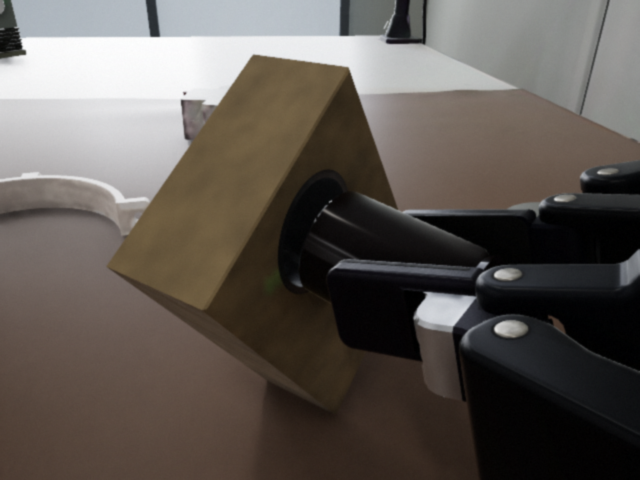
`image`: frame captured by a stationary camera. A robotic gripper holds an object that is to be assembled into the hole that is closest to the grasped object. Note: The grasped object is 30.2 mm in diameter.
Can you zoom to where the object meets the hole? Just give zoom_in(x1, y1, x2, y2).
zoom_in(220, 110, 440, 330)
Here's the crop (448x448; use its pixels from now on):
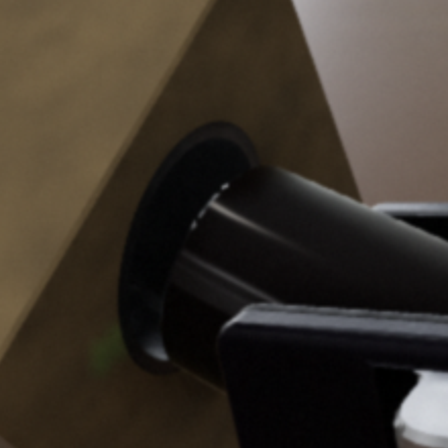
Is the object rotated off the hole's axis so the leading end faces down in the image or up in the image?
Up
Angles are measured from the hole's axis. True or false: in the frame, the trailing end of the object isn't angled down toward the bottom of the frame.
False
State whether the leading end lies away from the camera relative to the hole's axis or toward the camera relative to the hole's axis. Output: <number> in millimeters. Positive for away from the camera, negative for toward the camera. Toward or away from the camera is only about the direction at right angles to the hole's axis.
3.2
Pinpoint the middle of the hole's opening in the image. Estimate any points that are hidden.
(197, 250)
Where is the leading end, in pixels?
(226, 266)
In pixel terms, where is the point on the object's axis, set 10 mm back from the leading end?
(287, 296)
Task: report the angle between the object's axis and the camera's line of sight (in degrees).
64
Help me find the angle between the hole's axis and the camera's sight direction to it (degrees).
61
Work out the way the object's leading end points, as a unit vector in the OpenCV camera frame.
[-0.79, -0.40, 0.46]
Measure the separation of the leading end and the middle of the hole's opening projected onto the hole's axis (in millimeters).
3.3
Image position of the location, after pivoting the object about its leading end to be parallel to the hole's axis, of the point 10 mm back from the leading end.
(290, 286)
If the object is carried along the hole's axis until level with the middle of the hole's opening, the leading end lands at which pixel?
(205, 259)
